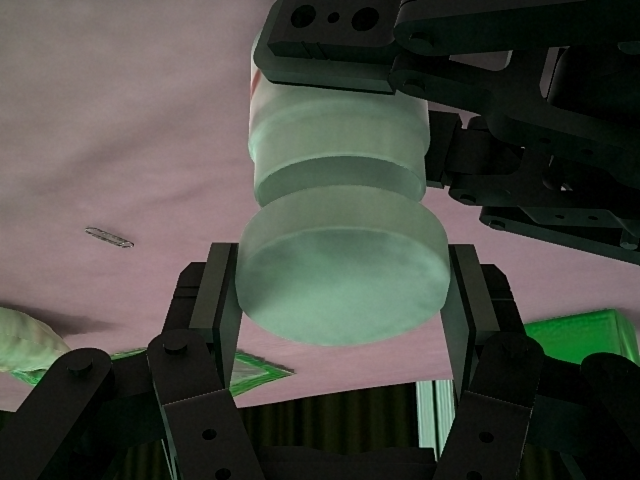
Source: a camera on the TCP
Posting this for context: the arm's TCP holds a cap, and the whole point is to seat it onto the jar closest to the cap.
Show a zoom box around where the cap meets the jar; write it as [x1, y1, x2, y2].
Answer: [150, 70, 480, 400]
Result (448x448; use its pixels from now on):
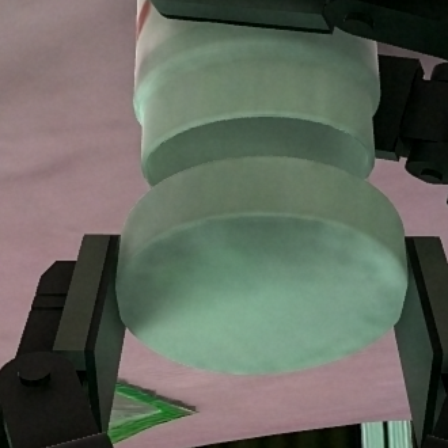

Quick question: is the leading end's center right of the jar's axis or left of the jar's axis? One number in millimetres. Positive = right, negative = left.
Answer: 0

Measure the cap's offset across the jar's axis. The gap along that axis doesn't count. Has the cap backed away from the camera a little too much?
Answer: Yes

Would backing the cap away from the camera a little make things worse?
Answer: Yes

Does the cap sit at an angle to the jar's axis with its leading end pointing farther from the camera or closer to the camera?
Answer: Farther

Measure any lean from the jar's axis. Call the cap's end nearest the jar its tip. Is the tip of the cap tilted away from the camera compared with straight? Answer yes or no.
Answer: yes

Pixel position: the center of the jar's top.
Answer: [259, 170]

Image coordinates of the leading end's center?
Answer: [262, 245]

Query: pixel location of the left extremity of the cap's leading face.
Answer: [121, 248]

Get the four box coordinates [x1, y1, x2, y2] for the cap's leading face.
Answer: [120, 152, 403, 320]

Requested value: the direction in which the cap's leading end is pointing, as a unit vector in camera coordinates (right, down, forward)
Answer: [0.00, -0.80, 0.60]

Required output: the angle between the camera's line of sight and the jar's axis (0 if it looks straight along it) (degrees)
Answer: 65

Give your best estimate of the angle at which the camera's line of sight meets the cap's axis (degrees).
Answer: 54

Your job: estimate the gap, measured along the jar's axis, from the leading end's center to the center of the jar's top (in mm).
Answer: 15

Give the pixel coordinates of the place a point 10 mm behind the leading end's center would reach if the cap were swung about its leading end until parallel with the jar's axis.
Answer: [263, 294]

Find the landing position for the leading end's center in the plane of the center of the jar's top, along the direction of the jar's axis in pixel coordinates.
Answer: [260, 175]

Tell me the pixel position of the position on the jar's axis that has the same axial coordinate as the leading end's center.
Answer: [260, 241]
